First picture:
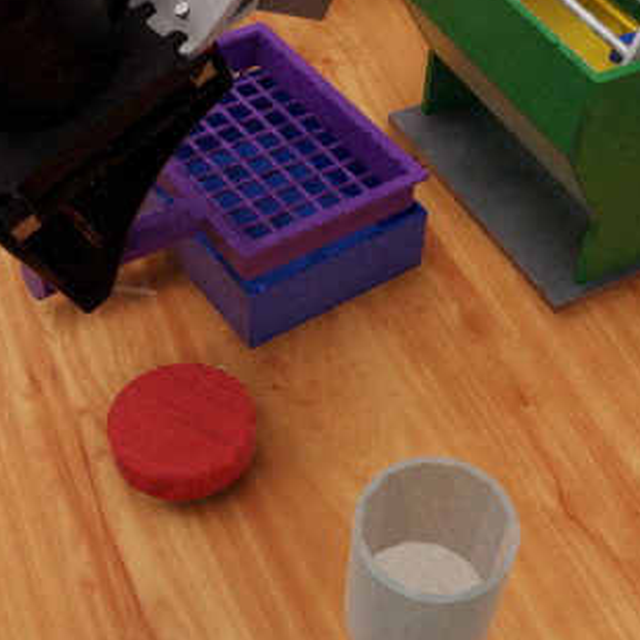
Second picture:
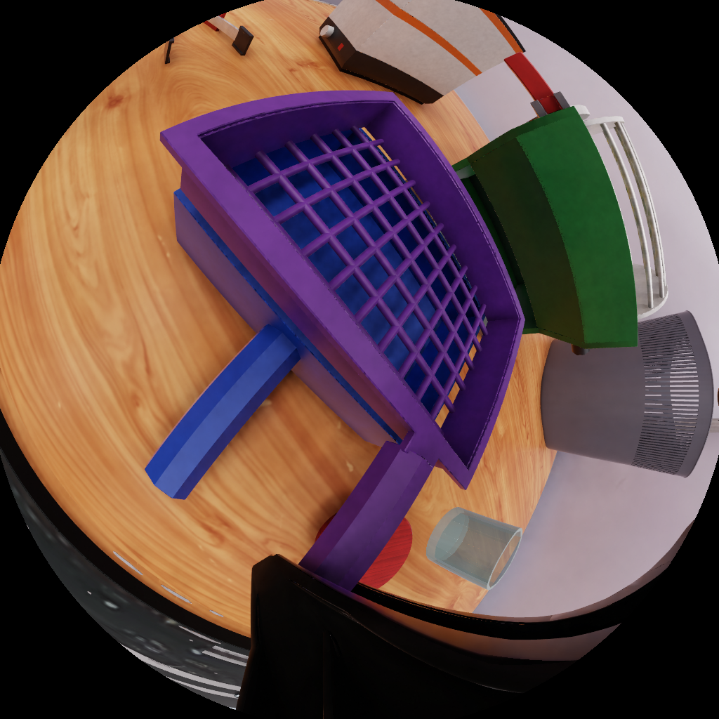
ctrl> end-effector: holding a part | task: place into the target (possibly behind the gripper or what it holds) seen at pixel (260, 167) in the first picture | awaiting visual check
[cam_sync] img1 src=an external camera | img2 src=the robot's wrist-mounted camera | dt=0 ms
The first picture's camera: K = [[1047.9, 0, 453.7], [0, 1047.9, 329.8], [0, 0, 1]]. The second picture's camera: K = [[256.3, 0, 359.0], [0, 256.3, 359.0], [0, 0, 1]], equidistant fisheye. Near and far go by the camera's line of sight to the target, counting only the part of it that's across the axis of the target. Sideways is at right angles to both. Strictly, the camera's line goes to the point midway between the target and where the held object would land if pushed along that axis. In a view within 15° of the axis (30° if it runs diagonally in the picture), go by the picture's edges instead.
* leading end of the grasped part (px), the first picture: (253, 161)
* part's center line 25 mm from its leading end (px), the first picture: (253, 120)
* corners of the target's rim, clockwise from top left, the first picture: (102, 125), (267, 68), (421, 210), (251, 290)
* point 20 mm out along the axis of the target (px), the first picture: (259, 136)
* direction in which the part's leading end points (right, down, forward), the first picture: [-0.15, 0.65, 0.75]
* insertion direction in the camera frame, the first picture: [-0.12, 0.65, 0.75]
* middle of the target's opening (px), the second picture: (387, 262)
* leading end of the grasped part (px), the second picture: (398, 269)
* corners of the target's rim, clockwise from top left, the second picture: (183, 192), (357, 127), (483, 315), (413, 451)
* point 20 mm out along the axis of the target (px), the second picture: (421, 247)
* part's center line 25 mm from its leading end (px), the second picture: (451, 250)
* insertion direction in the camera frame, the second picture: [-0.57, 0.03, 0.82]
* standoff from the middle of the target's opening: 9 mm
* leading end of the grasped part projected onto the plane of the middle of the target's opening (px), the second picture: (383, 275)
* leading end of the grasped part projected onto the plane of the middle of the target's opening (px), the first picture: (253, 174)

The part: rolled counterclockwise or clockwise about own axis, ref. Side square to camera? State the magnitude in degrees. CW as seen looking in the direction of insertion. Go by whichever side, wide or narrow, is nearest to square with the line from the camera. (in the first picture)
counterclockwise, 34°

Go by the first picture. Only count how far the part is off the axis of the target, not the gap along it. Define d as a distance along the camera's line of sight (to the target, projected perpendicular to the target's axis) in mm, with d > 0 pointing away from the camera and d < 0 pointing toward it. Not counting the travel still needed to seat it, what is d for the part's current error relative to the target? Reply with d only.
-6

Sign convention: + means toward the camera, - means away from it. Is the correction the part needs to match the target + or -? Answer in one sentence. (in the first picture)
The correction is -.

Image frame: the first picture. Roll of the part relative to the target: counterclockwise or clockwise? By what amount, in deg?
0°

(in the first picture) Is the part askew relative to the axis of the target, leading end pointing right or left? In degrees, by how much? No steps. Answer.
left, 1°

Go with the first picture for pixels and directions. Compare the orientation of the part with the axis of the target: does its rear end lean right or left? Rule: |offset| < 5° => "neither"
neither

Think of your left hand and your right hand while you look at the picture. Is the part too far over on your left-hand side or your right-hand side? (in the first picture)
It's too far over on the left-hand side.

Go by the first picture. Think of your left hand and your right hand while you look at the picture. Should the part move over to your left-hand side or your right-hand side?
It should move over to the right-hand side.
